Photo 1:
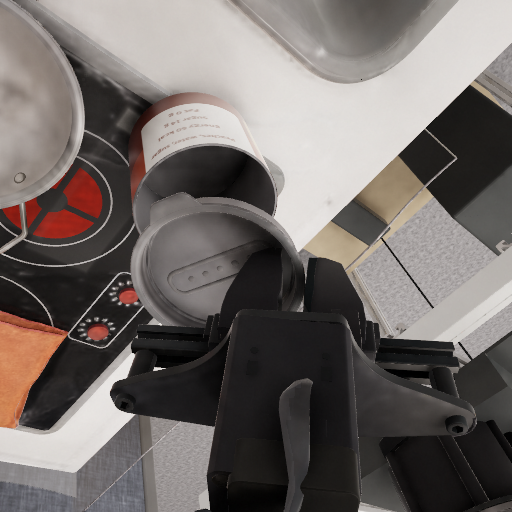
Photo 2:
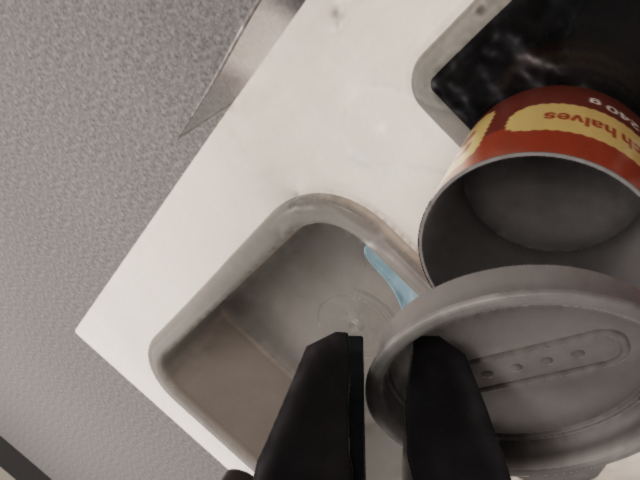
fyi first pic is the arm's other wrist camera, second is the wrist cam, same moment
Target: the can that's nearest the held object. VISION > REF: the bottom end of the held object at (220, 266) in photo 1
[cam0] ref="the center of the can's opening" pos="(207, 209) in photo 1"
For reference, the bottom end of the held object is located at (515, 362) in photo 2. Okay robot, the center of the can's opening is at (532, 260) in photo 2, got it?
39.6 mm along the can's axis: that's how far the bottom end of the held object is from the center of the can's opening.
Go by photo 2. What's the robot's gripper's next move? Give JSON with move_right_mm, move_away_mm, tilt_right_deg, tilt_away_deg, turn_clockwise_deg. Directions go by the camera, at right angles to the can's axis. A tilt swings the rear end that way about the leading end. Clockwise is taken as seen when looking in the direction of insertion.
{"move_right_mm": -0.9, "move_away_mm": -0.4, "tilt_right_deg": -18, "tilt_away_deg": -7, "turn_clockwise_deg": 0}
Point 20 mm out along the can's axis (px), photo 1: (214, 236)
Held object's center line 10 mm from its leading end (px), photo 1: (217, 281)
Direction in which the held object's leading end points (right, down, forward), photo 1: [0.09, -0.56, 0.82]
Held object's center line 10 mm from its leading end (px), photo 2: (523, 401)
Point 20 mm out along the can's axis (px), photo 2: (523, 305)
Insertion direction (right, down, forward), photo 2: [0.41, -0.53, 0.74]
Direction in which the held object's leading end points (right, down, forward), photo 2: [0.10, -0.66, 0.75]
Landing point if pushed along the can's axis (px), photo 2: (535, 262)
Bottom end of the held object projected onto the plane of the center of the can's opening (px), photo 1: (205, 208)
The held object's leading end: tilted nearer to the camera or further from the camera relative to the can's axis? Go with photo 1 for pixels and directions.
Further
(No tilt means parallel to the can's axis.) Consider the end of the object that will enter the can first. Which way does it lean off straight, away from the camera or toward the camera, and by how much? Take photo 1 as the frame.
Away from the camera, 10°
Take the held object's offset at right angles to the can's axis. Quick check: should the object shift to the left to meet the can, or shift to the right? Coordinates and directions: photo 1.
It should shift to the right.
